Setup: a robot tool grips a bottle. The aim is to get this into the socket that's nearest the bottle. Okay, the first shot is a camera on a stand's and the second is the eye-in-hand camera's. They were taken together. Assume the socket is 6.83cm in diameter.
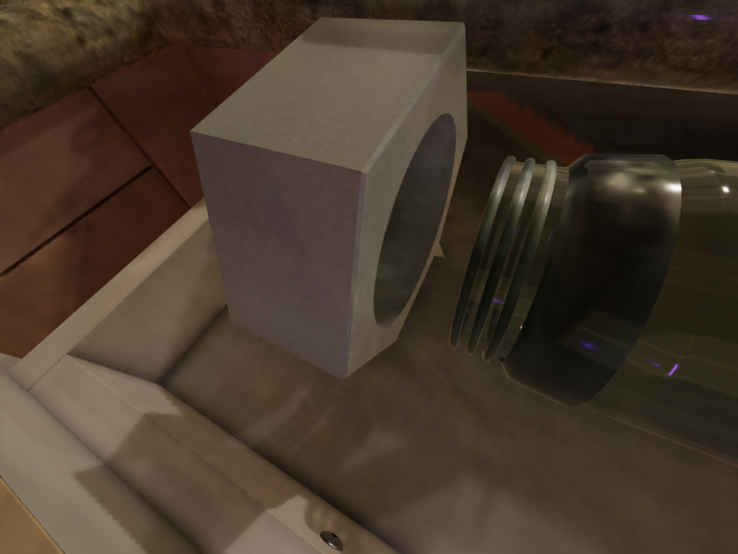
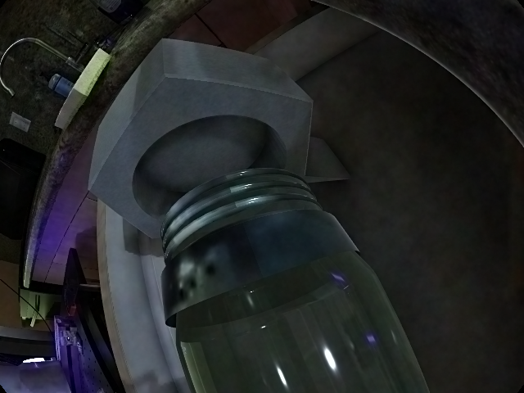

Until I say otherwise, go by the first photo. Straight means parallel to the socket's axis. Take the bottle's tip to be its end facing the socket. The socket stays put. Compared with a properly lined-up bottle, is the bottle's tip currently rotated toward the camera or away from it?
The tip is rotated 2.7° away from the camera.
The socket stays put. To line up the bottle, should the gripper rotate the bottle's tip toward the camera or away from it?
Rotate the tip 2.7° toward the camera.
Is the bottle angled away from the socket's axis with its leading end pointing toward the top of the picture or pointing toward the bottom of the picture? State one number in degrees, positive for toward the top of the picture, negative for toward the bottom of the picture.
-3.0
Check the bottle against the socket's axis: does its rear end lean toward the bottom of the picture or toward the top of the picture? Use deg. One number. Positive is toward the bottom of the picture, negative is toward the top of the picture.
-3.0
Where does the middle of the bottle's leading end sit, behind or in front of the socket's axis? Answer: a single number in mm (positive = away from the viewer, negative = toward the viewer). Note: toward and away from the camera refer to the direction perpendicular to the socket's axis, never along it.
6
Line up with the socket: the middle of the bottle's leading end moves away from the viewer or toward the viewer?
Toward
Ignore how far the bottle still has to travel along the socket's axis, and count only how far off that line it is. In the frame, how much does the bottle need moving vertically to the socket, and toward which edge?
3 mm, toward the top edge
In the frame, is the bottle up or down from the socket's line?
It's down from the line in the frame.
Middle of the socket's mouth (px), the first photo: (420, 231)
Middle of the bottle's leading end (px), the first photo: (477, 256)
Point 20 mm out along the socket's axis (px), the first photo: (481, 249)
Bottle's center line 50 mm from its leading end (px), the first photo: (673, 305)
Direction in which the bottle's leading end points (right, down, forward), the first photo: [-0.88, -0.28, 0.38]
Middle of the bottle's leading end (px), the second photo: (239, 223)
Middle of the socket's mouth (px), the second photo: (213, 183)
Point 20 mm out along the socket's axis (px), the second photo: (227, 223)
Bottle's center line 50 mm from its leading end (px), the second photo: (286, 347)
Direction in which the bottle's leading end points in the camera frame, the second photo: [-0.34, -0.77, 0.55]
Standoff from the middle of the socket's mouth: 20 mm
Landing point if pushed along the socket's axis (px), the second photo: (225, 185)
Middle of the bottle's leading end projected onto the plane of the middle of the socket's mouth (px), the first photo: (421, 239)
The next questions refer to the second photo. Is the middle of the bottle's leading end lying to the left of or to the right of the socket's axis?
Right
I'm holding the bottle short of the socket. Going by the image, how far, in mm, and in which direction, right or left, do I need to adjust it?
4 mm, left
